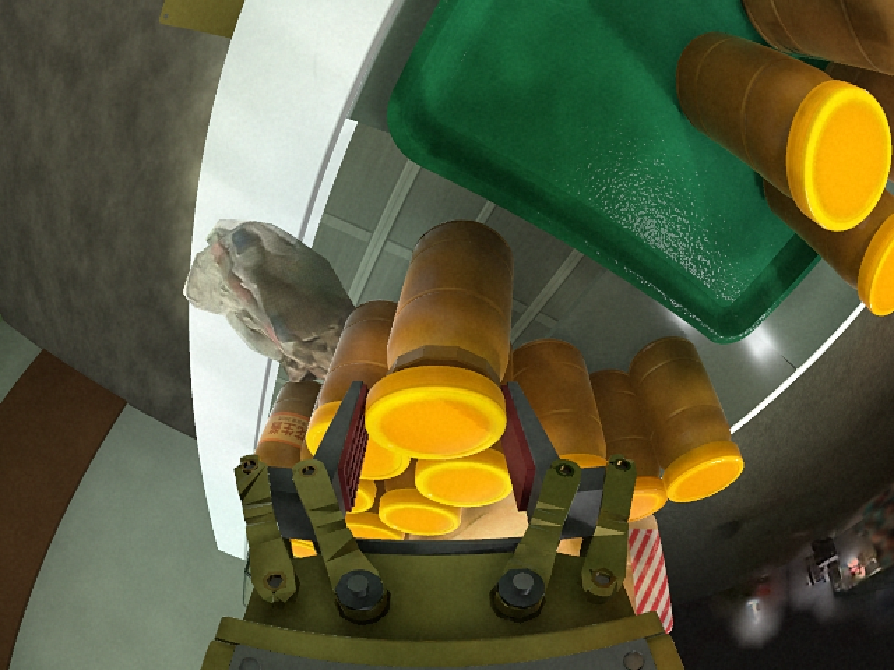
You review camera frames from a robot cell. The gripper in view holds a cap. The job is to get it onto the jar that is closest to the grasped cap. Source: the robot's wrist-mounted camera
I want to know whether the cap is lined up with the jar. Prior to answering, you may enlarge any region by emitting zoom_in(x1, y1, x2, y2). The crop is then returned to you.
zoom_in(310, 240, 570, 500)
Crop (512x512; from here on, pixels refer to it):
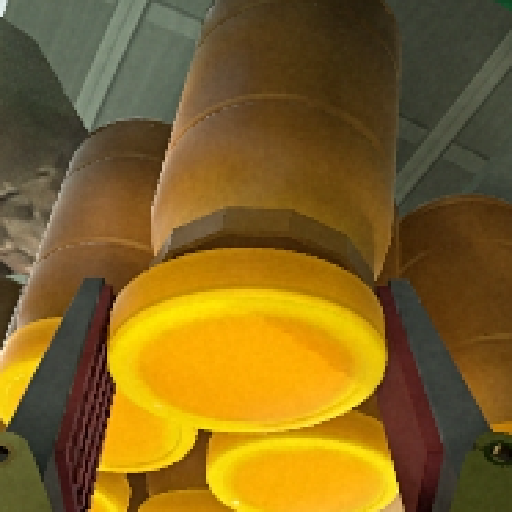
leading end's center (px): x=247, y=332
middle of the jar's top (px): x=259, y=313
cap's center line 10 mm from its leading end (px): x=247, y=373
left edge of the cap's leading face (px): x=110, y=327
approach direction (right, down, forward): [0.06, -0.64, 0.77]
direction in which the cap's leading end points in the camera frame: [-0.02, -0.73, 0.69]
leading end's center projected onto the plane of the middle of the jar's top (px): x=250, y=306
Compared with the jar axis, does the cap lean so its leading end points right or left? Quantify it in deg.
5 deg left
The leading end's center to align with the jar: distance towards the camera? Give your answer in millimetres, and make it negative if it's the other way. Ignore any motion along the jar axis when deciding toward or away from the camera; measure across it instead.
-2.0
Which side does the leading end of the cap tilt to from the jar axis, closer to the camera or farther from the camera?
closer
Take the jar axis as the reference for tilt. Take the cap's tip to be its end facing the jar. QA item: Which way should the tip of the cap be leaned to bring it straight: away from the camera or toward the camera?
The tip should be leaned 6° away from the camera.
